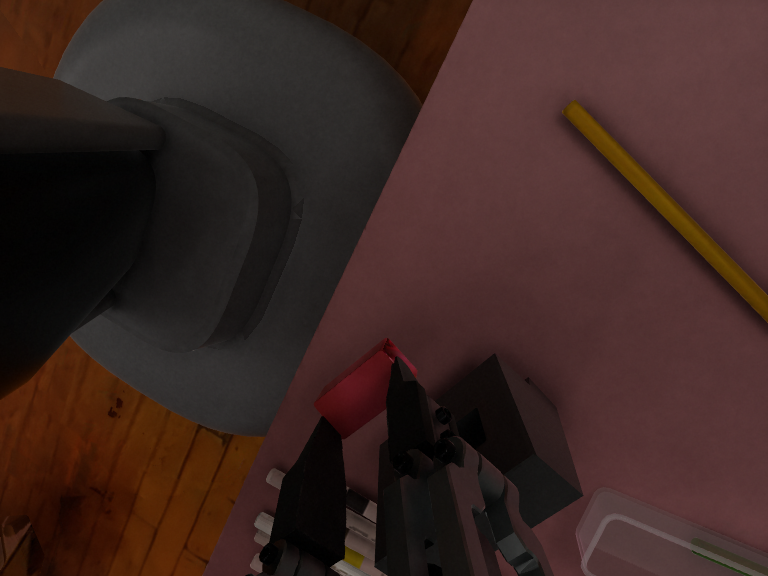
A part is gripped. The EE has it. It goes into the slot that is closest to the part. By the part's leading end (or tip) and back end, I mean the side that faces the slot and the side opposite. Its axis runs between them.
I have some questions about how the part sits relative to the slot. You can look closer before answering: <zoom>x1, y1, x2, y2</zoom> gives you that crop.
<zoom>270, 306, 540, 576</zoom>
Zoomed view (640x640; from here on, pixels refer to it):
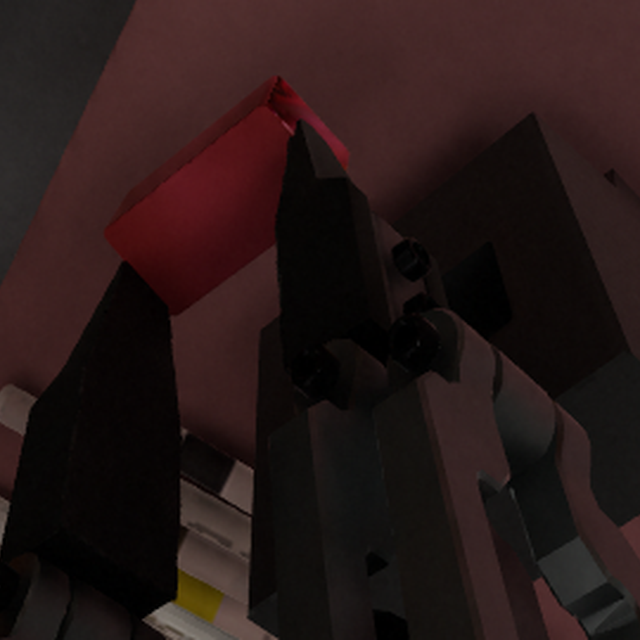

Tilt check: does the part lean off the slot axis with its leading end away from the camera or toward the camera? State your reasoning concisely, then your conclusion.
If it were straight, the part would be seen about 66° from end-on
It's seen about 75° from end-on
Its back end leans 75 - 66 = 9° away from the camera, so its leading end points toward the camera
Answer: toward

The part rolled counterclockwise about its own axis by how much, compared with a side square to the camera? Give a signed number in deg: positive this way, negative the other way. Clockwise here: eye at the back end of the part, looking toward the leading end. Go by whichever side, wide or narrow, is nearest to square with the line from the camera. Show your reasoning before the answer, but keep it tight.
Across its leading end, its midline runs from [183, 297] to [350, 173]
Square to the camera, that would run from [180, 319] to [345, 157]
So it's rolled about 27° clockwise
Answer: -27

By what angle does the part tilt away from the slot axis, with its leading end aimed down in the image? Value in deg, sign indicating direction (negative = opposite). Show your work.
Leading end at [264, 237]
20 mm back along its center line: [188, 153]
If it were straight, that would be at [179, 169]
The difference has a component of 18.2 px up in the image
At about 5.92 px/mm, that's 18.2 / 5.92 = 3.1 mm
Its back end leans asin(3.1 / 20) = 9° that way, so its leading end points down in the image
Answer: 9

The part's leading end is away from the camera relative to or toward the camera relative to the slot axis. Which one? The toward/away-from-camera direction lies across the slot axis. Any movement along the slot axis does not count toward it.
away
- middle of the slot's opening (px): [408, 347]
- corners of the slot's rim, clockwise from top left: [319, 370], [491, 238], [513, 319], [321, 459]
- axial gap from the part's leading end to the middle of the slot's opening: 34.2 mm
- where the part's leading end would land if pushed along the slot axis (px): [398, 344]
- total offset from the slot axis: 3.1 mm
